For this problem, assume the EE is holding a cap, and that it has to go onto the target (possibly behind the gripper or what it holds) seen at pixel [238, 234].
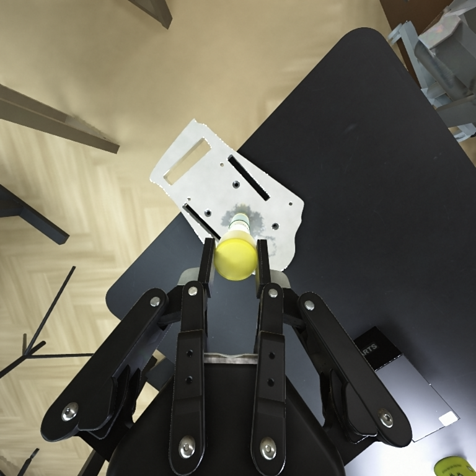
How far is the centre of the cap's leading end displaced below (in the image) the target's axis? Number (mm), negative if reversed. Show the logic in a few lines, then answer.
Leading end at (237, 248), target at (238, 234)
Gap along the axis ≈ 76.1 mm
Pushed straight on, it lands at (239, 230)
Its miss has a component of 3.9 px toward the top of the picture
Scale that way ≈ 0.8 px/mm
Offset = 3.9 / 0.8 = 4.9 mm
So: -4.9
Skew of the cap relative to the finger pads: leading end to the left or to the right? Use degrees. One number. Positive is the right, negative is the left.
+2
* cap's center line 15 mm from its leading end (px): (236, 253)
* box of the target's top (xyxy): [228, 224, 248, 244]
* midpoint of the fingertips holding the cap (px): (235, 244)
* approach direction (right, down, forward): [0.03, -0.23, 0.97]
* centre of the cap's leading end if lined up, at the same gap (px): (235, 253)
